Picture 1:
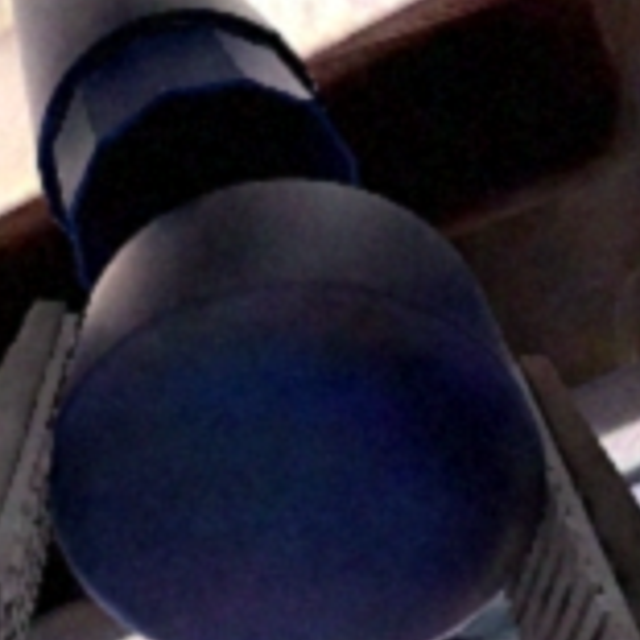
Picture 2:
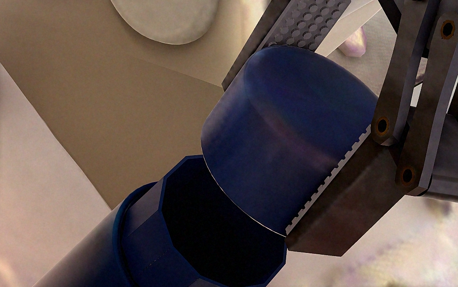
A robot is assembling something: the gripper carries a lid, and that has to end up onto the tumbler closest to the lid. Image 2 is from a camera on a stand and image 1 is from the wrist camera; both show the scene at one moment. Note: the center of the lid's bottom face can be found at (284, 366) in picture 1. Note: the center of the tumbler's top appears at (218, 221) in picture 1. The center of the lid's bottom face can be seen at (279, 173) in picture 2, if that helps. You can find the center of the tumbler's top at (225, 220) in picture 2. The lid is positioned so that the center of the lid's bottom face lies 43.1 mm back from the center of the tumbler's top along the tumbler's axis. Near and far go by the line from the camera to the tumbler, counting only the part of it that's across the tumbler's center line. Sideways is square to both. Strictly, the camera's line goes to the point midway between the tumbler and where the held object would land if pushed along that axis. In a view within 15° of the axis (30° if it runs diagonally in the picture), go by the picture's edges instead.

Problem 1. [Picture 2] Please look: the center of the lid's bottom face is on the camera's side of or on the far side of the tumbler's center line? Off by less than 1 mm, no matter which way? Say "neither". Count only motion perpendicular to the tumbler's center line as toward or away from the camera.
camera's side
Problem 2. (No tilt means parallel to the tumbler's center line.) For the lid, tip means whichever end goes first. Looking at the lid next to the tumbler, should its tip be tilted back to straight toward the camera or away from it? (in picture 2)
Its tip should be tilted back away from the camera.
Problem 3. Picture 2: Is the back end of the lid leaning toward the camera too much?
No
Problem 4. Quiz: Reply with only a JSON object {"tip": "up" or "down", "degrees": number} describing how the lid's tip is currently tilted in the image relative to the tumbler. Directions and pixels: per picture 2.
{"tip": "down", "degrees": 11}
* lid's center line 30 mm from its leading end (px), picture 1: (292, 492)
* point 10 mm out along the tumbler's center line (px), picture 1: (230, 246)
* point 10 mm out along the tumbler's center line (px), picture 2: (238, 209)
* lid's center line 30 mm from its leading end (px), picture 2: (323, 116)
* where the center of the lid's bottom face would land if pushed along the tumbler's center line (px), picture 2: (218, 222)
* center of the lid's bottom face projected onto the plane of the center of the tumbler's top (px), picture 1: (222, 235)
